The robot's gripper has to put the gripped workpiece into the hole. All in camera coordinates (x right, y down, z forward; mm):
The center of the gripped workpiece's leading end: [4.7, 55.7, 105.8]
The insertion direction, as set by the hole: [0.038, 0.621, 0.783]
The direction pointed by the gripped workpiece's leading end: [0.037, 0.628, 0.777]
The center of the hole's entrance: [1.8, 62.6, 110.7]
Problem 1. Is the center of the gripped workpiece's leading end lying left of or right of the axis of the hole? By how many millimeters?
Right, 3.2 mm
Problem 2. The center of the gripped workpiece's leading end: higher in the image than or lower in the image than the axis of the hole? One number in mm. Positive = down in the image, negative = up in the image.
-2.3
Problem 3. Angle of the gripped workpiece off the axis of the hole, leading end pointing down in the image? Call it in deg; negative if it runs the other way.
1
